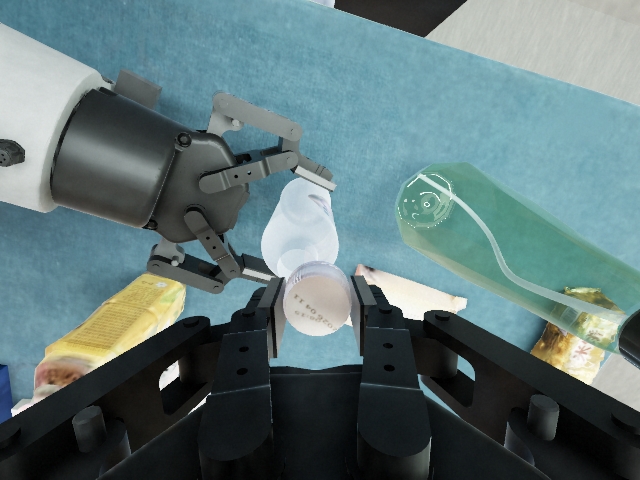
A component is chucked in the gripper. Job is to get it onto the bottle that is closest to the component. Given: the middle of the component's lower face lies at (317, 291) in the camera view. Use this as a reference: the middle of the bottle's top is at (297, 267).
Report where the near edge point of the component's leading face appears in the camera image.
(319, 260)
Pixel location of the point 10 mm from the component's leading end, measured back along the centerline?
(317, 299)
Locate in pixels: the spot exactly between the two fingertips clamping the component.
(317, 299)
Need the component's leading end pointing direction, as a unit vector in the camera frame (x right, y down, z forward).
[-0.01, -0.21, 0.98]
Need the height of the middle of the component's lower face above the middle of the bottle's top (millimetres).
32.9 mm
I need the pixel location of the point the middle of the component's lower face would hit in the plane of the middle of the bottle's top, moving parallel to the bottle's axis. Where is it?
(316, 265)
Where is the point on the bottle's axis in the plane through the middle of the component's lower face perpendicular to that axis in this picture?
(294, 294)
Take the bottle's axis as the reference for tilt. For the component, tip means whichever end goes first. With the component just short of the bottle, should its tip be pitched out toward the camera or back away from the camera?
Out toward the camera
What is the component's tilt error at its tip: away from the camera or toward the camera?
The tip is off by 7° away from the camera.
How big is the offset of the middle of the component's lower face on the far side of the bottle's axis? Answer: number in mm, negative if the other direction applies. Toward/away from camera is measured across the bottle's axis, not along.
-2.3
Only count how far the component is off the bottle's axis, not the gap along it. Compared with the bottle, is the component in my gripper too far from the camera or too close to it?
It's too close to the camera.
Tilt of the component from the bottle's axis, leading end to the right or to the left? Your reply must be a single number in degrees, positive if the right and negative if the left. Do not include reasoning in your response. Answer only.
1
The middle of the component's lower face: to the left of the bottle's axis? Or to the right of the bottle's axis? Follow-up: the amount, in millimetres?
Right, 11.8 mm
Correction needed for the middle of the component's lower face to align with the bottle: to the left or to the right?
Left
